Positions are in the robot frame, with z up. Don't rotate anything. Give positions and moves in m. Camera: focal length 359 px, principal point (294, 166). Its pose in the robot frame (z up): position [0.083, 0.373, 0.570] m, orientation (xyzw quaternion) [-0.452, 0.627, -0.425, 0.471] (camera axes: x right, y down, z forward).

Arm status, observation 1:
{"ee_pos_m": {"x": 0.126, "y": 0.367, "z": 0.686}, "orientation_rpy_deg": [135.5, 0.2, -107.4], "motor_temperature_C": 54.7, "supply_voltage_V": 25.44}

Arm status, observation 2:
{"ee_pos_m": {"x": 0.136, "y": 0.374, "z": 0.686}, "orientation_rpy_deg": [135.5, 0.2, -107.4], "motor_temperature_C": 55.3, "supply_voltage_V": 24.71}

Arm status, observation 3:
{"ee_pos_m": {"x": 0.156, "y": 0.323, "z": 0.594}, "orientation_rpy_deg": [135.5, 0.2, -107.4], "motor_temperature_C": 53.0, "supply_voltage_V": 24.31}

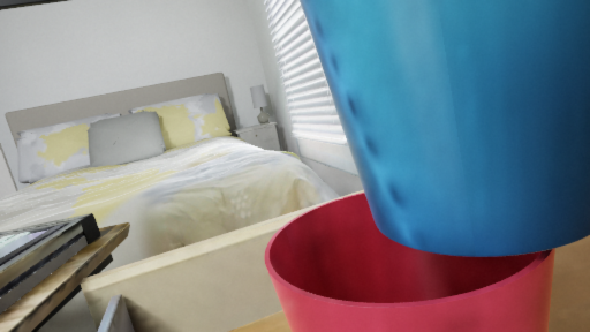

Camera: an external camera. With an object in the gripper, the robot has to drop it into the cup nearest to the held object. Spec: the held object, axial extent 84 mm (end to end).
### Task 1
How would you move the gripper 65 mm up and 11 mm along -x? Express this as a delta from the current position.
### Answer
{"x": -0.011, "y": 0.000, "z": 0.065}
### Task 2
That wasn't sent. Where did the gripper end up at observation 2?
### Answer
{"x": 0.136, "y": 0.374, "z": 0.686}
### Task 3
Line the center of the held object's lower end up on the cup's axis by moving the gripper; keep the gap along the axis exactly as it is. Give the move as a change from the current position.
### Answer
{"x": 0.007, "y": 0.022, "z": 0.000}
